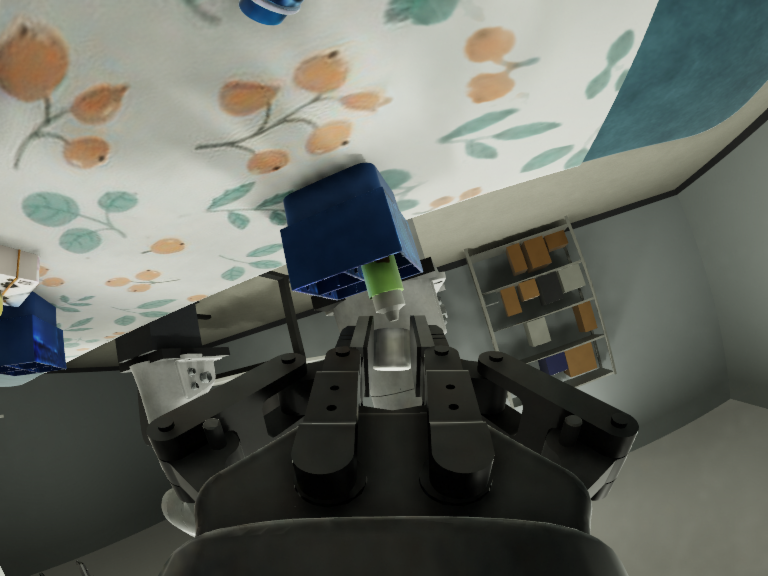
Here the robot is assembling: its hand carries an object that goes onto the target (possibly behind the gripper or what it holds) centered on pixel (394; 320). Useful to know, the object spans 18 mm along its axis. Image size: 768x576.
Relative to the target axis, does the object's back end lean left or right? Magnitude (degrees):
Left, 15°

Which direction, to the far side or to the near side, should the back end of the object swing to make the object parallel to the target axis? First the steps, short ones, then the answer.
If it were straight, the object would be seen about 87° from end-on
It's seen about 79° from end-on
Its back end leans 87 - 79 = 8° to the near side, so its leading end points to the far side
Answer: Far side
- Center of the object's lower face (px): (391, 331)
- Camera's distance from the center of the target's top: 16.8 cm
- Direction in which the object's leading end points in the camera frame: [0.00, -0.95, 0.32]
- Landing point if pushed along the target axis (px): (388, 321)
